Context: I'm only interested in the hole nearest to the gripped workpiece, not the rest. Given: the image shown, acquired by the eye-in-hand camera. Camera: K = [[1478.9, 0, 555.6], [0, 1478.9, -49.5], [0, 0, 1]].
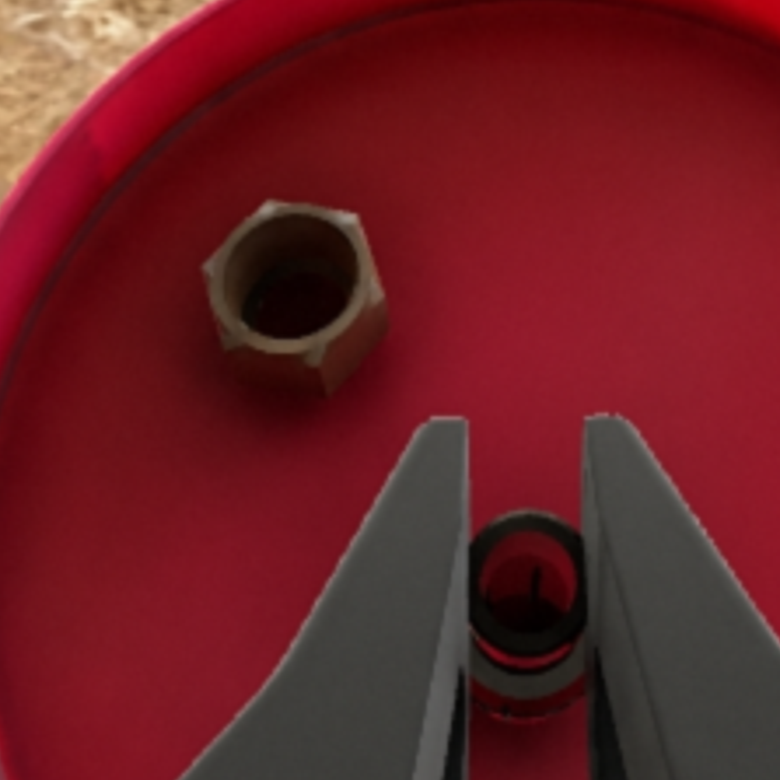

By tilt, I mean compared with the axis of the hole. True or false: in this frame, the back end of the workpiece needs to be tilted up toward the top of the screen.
True
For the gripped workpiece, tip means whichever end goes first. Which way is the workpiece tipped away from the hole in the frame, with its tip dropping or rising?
rising
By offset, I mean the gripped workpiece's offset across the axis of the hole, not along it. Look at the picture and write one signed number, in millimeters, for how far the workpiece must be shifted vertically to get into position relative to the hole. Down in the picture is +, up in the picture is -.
-1.7 mm
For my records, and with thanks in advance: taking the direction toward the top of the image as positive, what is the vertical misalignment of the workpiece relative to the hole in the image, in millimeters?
-1.7 mm
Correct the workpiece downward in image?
No
